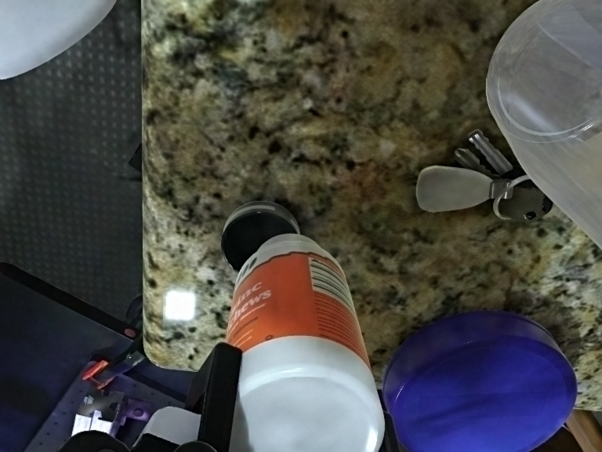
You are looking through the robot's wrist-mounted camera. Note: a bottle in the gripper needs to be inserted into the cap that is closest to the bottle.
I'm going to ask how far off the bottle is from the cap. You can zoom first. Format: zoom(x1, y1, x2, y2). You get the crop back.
zoom(70, 92, 430, 452)
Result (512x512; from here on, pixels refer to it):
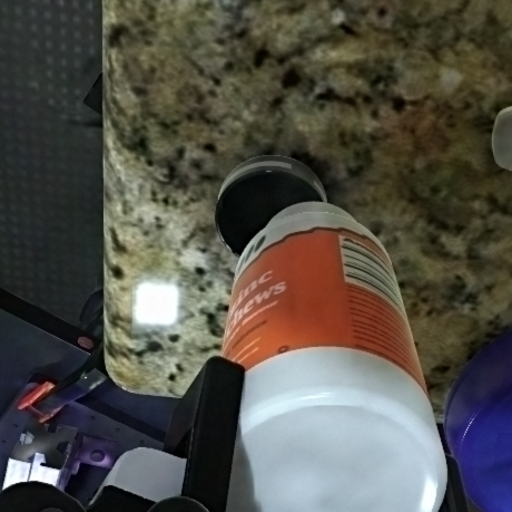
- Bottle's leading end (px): (312, 249)
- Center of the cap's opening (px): (271, 221)
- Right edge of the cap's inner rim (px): (324, 223)
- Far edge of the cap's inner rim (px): (269, 265)
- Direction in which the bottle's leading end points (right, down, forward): [-0.05, -0.39, 0.92]
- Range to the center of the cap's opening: 23.1 cm
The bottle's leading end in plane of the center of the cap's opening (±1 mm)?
No
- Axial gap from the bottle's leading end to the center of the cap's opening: 8.4 mm
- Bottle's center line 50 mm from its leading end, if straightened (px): (312, 348)
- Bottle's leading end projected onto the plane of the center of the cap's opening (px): (312, 237)
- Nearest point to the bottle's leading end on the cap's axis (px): (269, 233)
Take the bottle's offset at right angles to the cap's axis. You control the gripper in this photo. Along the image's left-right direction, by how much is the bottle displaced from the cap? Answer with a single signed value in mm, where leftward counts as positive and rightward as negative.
-15.0 mm
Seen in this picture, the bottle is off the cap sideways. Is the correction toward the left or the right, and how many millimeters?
Toward the left, 15.0 mm
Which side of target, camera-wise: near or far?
Far.
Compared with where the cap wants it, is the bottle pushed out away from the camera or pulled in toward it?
Pushed out
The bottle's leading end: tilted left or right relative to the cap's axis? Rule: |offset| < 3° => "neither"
neither
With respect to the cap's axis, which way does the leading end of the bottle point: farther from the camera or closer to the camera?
Farther
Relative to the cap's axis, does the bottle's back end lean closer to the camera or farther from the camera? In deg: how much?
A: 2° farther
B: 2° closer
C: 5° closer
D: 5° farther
C
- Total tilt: 5°
